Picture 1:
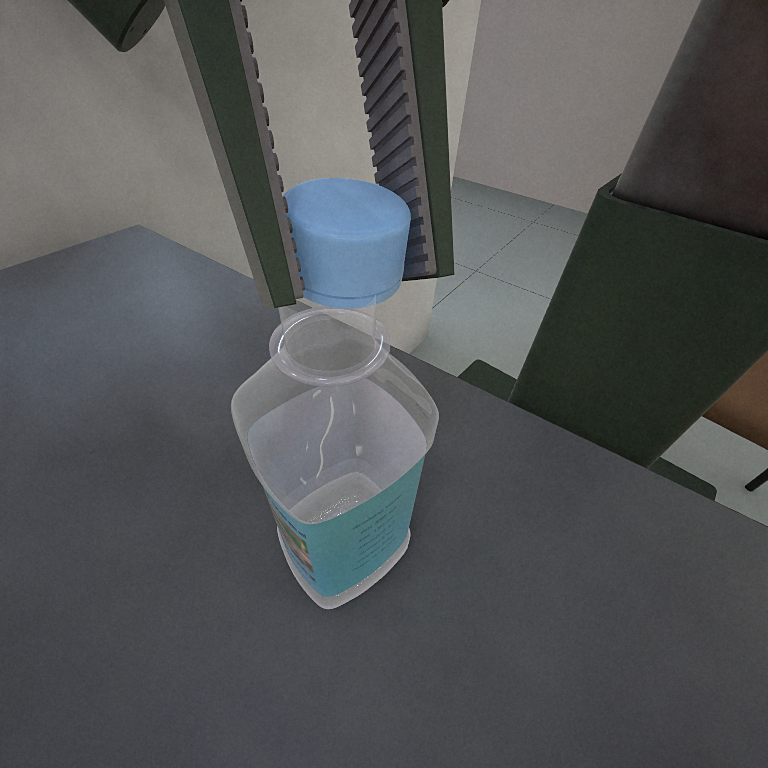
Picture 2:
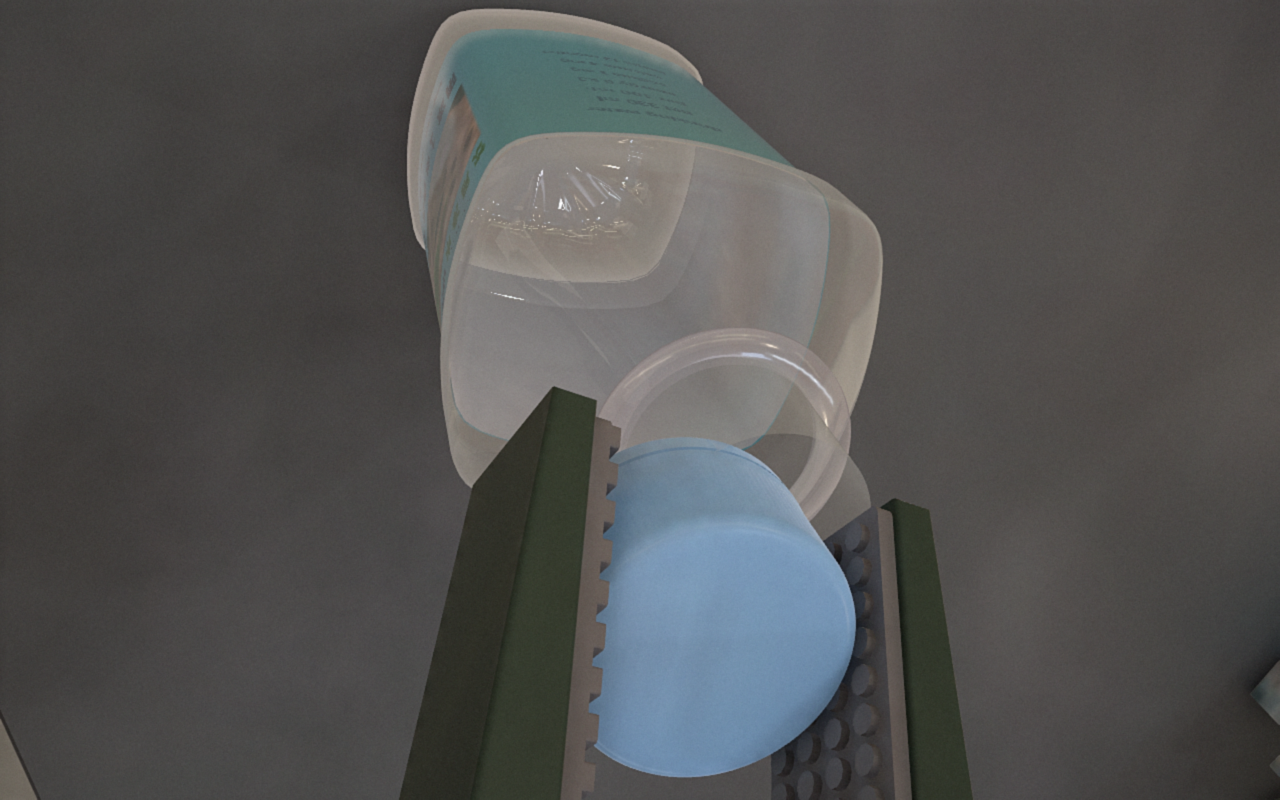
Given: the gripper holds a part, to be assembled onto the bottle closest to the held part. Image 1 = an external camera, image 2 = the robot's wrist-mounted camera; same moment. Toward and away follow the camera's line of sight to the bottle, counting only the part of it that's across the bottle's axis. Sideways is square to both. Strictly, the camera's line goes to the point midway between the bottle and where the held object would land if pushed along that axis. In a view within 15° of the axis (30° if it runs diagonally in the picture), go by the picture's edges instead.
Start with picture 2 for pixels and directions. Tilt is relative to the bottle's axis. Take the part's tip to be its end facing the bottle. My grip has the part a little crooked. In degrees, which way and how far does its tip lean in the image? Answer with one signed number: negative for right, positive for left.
2°
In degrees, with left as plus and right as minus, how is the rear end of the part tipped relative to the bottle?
-2°
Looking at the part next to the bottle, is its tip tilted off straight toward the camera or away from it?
Its tip is tilted off away from the camera.
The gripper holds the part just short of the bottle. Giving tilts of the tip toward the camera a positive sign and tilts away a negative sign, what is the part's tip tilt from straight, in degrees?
-4°
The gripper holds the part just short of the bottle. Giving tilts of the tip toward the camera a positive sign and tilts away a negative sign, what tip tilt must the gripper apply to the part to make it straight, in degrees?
+4°
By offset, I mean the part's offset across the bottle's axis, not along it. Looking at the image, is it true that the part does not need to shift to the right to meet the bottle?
No
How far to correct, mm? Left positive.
-11 mm
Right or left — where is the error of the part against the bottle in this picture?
Left
